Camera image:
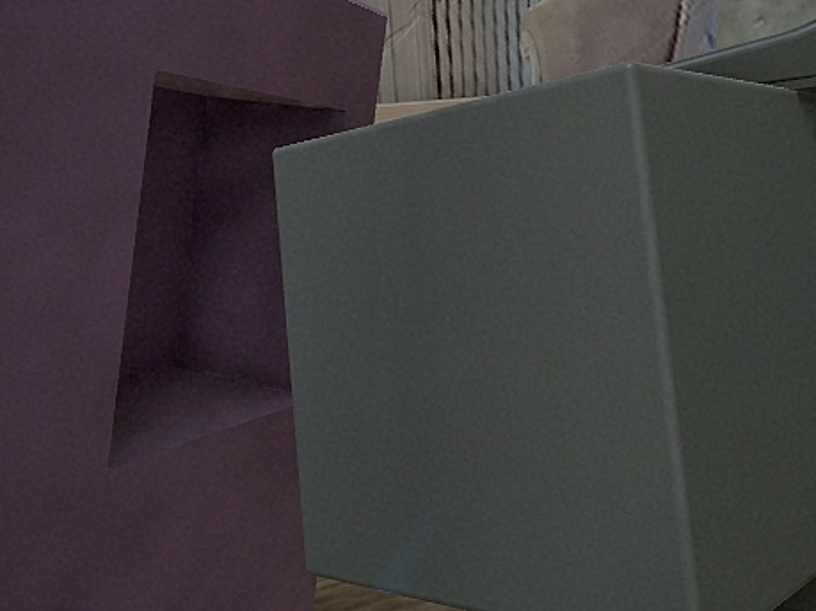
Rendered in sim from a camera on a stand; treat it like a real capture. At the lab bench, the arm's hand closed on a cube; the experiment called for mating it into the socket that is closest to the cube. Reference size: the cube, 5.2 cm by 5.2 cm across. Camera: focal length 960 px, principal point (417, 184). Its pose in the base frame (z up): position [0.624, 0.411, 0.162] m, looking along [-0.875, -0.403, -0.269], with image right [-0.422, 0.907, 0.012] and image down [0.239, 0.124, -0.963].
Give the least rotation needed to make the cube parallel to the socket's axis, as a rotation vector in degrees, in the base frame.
[-19, 0, 16]

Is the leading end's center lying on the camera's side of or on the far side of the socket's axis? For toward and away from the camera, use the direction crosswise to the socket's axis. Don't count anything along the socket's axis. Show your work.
Leading end at (430, 333), socket at (245, 261)
Gap along the axis ≈ 33.4 mm
Pushed straight in, it lands at (235, 294)
Its miss has a component of 3.4 px towards the camera
Scale that way ≈ 3.52 px/mm
Offset = 3.4 / 3.52 = 1.0 mm
So: camera's side

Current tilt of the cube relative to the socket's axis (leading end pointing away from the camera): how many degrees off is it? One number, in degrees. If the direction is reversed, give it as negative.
22

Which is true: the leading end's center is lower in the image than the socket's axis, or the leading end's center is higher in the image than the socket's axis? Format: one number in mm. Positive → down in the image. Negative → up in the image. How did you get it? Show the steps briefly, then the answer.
Leading end at (430, 333), socket at (245, 261)
Gap along the axis ≈ 33.4 mm
Pushed straight in, it lands at (235, 294)
Its miss has a component of 33.7 px down in the image
Scale that way ≈ 6.41 px/mm
Offset = 33.7 / 6.41 = 5.3 mm
So: 5.3

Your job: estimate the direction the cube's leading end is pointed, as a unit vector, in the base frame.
[-0.26, -0.91, -0.31]

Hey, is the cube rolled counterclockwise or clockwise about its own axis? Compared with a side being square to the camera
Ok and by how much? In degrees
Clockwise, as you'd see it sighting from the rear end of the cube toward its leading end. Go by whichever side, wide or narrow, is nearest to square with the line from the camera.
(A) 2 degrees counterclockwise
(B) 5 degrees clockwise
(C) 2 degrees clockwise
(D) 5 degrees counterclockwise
D

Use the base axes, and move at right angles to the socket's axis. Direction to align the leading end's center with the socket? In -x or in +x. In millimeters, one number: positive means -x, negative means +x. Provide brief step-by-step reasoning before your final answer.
Move down in the image ≈ -5.3 mm, along [0.43, 0.00, -0.90]
Move away from the camera ≈ 1.0 mm, along [-0.90, 0.00, -0.43]
x: -5.3 × 0.43 + 1.0 × -0.9 = -3.2 mm
So: 3.2

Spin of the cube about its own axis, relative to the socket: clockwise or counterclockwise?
counterclockwise

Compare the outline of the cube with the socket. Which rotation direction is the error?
Counterclockwise

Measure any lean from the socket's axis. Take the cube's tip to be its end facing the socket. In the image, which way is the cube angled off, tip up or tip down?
Tip down

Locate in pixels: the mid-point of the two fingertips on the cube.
(582, 328)

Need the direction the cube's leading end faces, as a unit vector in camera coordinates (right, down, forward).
[-0.72, 0.13, 0.68]

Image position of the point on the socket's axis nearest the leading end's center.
(439, 298)

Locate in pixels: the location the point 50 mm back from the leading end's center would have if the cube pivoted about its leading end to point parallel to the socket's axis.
(806, 410)
